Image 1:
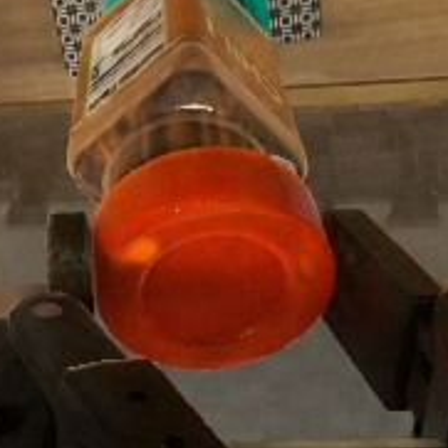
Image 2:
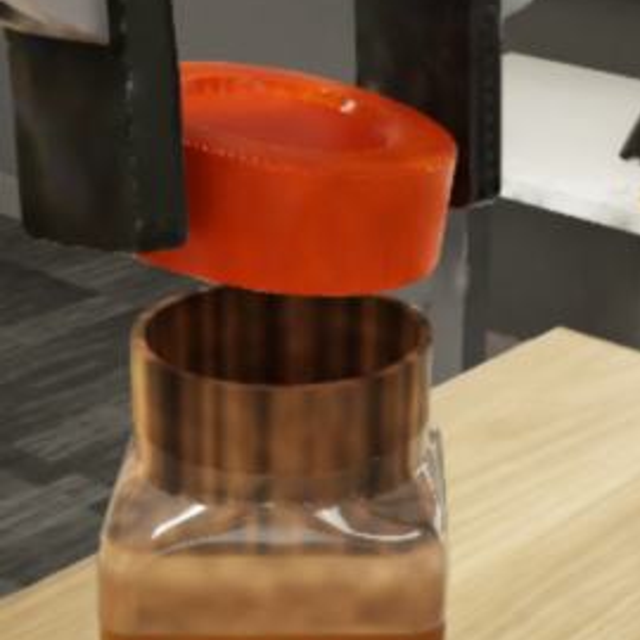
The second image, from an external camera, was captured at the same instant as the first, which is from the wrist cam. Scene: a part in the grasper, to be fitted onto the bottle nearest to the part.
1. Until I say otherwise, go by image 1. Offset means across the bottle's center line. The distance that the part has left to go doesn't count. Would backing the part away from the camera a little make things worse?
No

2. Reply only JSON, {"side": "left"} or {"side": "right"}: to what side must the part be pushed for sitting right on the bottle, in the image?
{"side": "left"}

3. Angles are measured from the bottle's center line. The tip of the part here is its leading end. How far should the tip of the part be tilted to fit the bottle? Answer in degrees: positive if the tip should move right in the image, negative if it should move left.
+5°

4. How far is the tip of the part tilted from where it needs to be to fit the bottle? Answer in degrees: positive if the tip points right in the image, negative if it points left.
-5°

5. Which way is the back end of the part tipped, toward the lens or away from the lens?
Away from the lens

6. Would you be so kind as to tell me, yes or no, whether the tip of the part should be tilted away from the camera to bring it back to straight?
Yes

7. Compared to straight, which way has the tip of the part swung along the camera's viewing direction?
Toward the camera
